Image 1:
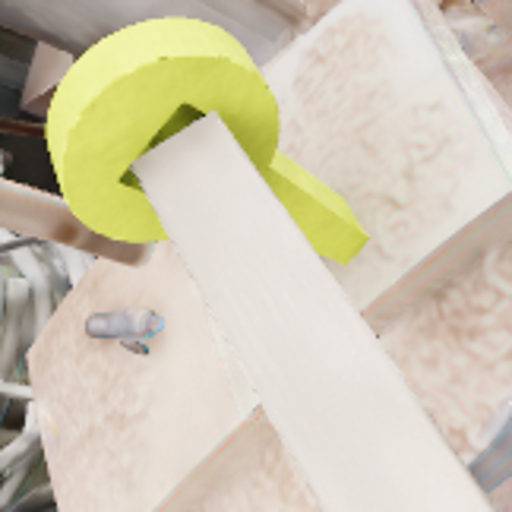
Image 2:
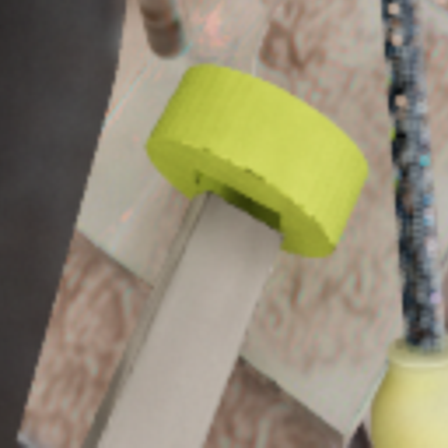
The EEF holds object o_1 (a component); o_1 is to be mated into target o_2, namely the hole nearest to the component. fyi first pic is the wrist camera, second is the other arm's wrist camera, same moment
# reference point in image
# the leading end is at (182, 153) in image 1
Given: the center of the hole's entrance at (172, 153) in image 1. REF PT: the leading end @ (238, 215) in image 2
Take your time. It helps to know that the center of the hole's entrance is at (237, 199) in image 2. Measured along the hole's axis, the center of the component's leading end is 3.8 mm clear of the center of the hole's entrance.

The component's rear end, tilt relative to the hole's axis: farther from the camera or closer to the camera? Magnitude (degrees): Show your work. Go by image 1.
Leading end at (182, 153)
50 mm back along its center line: (236, 239)
If it were straight, that would be at (230, 252)
The difference has a component of 7.9 px closer to the camera
At about 2.79 px/mm, that's 7.9 / 2.79 = 2.8 mm
Its rear end leans asin(2.8 / 50) = 3° that way, so its leading end points farther from the camera
Answer: closer, 3 degrees

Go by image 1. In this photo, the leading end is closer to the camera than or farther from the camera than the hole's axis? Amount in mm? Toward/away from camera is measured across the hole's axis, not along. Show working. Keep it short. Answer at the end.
Image 1: leading end at (182, 153), hole at (172, 153)
Image 2: leading end at (238, 215), hole at (237, 199)
Let g be the gap along the axis, d the offset away from image 1's camera, and s the offset to the right in image 1
s ≈ 2.5 mm
In image 1 it looks 1.6 mm out along the axis: 0.58 g + 0.81 d - 0.01 s = 1.6
In image 2 it looks 3.8 mm out along the axis: 0.97 g + 0.23 d + 0.09 s = 3.8
Solving: g = 3.9 mm, d = -0.8 mm
Answer: closer, 0.8 mm

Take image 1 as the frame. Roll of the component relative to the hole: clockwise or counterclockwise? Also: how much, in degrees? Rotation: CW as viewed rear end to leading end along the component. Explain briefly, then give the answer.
Across its leading end, its midline runs from (141, 180) to (224, 127)
Matched to the hole, that would run from (153, 191) to (212, 116)
So it's rolled about 24° clockwise
Answer: clockwise, 24 degrees

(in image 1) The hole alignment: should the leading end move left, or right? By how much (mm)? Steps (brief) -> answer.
Leading end at (182, 153), hole at (172, 153)
Gap along the axis ≈ 3.8 mm
Pushed straight in, it lands at (179, 147)
Its miss has a component of 8.8 px right
Scale that way ≈ 3.52 px/mm
Offset = 8.8 / 3.52 = 2.5 mm
Answer: left, 2.5 mm

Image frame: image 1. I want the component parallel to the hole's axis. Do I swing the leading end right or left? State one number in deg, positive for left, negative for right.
-3

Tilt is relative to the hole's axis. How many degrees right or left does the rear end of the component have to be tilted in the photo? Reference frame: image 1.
3° left.
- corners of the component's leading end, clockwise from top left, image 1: (129, 163), (213, 109), (234, 145), (152, 197)
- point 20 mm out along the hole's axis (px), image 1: (189, 188)
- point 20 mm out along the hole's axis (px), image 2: (205, 262)
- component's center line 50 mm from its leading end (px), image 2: (166, 388)
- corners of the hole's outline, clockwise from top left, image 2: (193, 167), (281, 214), (280, 231), (194, 185)
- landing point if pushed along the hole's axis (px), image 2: (244, 204)

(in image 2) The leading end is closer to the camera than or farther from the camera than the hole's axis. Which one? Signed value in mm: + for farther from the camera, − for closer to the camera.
0.3
